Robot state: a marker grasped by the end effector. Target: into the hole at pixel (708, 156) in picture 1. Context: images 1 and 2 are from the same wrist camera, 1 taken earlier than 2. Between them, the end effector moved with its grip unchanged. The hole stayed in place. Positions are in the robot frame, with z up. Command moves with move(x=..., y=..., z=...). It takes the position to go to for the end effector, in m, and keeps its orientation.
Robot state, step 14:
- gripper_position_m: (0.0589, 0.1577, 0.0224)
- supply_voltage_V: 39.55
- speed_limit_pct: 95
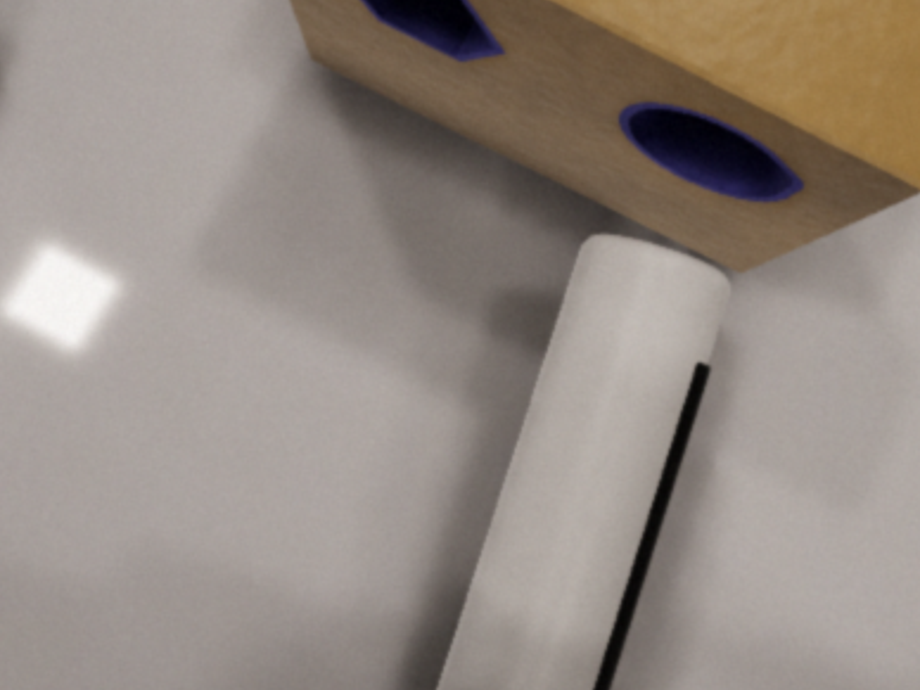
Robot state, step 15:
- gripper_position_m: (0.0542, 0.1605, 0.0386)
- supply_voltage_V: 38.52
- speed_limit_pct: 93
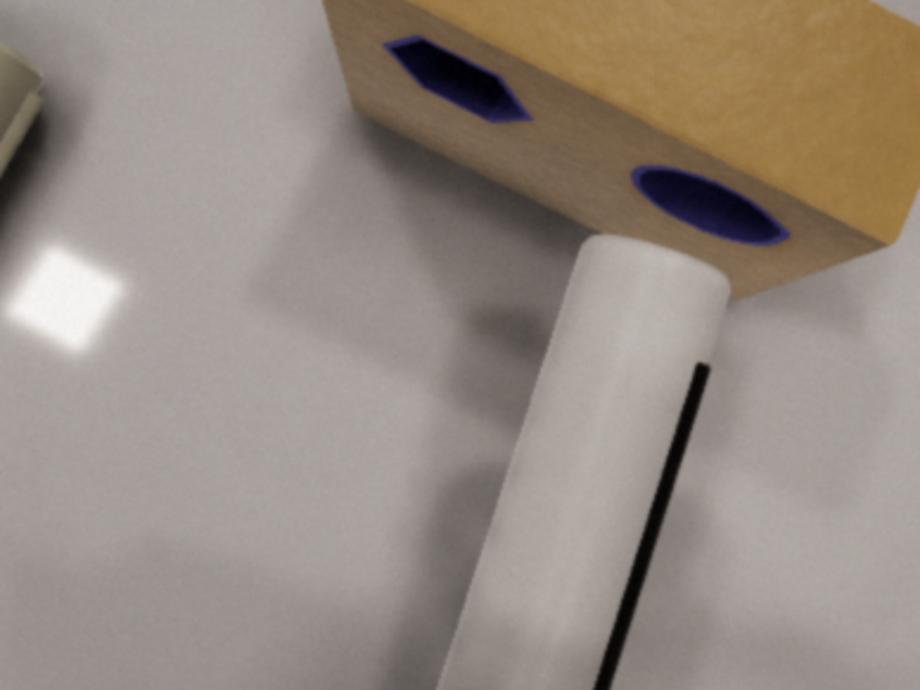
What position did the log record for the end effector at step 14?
(0.0589, 0.1577, 0.0224)
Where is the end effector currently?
(0.0542, 0.1605, 0.0386)
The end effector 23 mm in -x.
move(x=0.0312, y=0.1605, z=0.0386)
